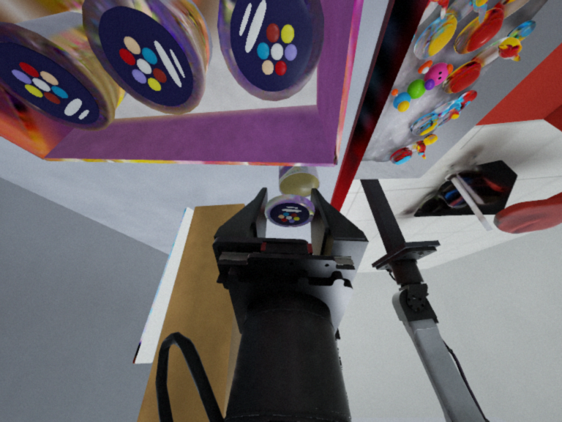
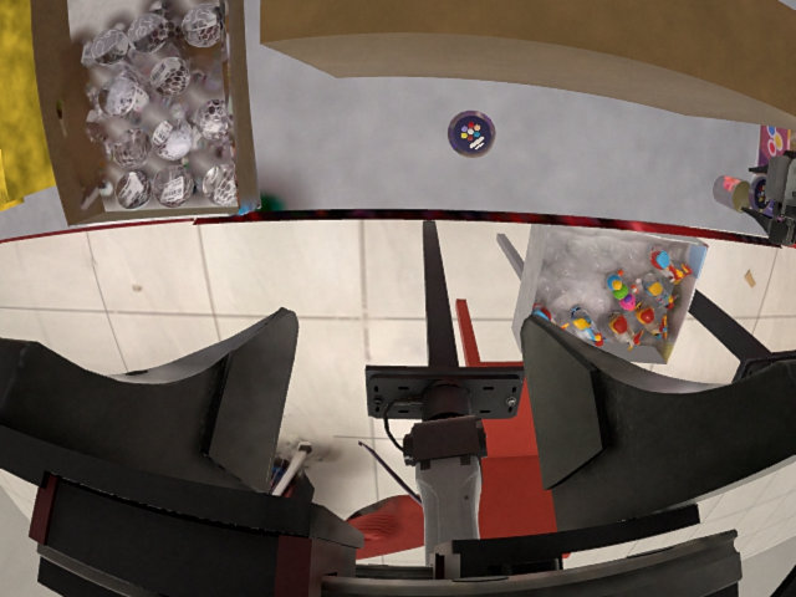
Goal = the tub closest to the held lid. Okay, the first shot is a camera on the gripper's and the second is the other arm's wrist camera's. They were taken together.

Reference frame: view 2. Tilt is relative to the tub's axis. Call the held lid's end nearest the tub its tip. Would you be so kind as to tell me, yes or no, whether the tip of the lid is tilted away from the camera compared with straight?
No
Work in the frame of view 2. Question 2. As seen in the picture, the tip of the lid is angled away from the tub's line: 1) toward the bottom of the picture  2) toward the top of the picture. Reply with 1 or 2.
1
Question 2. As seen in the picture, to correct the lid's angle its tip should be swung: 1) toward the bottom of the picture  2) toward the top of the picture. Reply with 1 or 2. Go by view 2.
2
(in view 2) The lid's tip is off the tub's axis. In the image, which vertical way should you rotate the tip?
Up
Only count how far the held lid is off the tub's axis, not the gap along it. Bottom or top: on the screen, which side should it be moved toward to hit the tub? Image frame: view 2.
bottom
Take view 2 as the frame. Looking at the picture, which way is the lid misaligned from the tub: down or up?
Up
